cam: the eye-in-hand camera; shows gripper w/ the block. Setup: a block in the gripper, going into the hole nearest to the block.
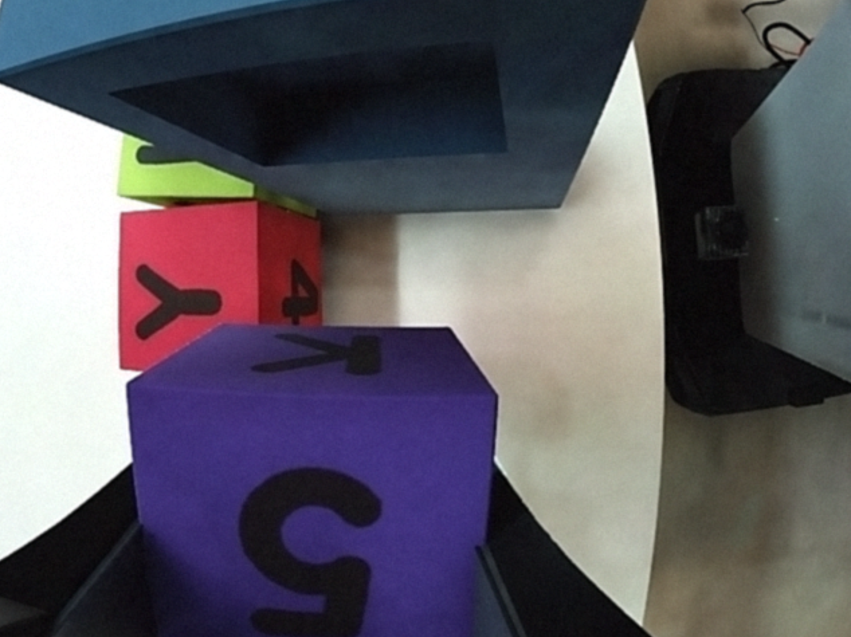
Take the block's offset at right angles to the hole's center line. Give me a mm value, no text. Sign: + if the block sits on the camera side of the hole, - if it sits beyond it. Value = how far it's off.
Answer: -11.2
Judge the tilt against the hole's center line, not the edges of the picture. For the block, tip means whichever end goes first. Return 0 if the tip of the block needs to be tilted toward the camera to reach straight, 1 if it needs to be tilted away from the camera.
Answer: 1
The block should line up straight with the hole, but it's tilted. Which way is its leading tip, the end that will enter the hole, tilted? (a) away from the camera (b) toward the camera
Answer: b
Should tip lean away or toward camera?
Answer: away
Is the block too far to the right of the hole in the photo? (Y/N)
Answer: N
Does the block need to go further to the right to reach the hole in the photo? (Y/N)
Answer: Y
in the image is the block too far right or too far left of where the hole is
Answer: too far left
